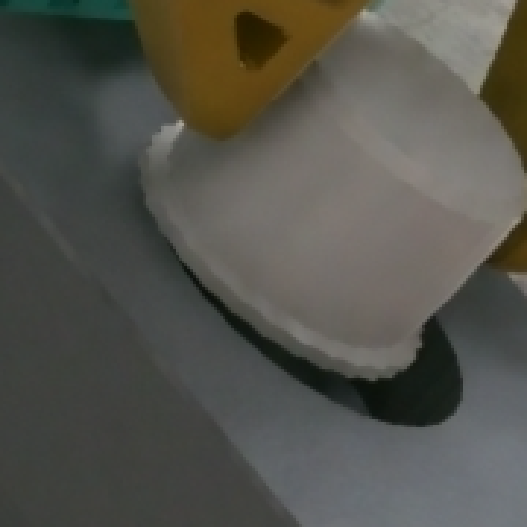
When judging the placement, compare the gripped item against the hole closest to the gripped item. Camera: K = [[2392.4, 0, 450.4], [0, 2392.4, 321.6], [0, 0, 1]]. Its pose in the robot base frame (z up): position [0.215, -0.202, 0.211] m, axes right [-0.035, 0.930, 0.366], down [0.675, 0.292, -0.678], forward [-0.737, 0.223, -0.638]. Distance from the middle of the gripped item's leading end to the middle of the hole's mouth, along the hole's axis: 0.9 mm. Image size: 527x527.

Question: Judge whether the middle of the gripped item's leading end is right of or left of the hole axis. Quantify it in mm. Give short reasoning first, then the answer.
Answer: Leading end at (279, 252), hole at (313, 288)
Gap along the axis ≈ 0.9 mm
Pushed straight in, it lands at (273, 259)
Its miss has a component of 48.6 px left
Scale that way ≈ 10.38 px/mm
Offset = 48.6 / 10.38 = 4.7 mm
Answer: Left, 4.7 mm

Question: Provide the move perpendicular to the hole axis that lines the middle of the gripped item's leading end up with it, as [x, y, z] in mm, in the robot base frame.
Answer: [1.1, 4.5, -1.1]

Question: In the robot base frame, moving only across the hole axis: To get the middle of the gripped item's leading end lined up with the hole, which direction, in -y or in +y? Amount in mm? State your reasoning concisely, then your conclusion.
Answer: Move right ≈ 4.7 mm, along [0.36, 0.92, -0.19]
Move away from the camera ≈ 0.7 mm, along [-0.91, 0.29, -0.29]
y: 4.7 × 0.92 + 0.7 × 0.29 = 4.5 mm
Answer: +y, 4.5 mm

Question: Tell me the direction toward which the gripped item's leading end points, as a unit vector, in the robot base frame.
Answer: [0.19, -0.30, -0.94]

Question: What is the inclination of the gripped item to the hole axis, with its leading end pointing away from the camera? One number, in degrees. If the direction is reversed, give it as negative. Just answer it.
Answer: 0

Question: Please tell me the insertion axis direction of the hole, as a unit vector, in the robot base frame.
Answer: [0.21, -0.28, -0.94]
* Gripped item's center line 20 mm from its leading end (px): (407, 104)
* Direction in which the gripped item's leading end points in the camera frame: [-0.63, 0.68, 0.39]
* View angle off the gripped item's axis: 66 degrees
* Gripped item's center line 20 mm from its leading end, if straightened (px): (403, 100)
